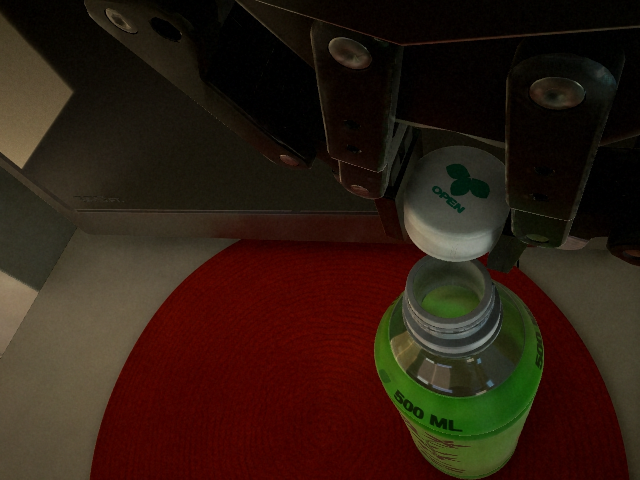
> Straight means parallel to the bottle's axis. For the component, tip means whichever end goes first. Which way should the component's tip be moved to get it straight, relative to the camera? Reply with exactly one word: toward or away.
toward
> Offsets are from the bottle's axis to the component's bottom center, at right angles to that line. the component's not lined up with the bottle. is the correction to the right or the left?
to the left
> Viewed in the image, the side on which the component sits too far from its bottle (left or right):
Right
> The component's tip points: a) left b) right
a
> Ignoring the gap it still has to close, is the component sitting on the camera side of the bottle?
No
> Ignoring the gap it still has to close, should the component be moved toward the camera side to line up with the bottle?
Yes
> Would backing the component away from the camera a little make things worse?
Yes
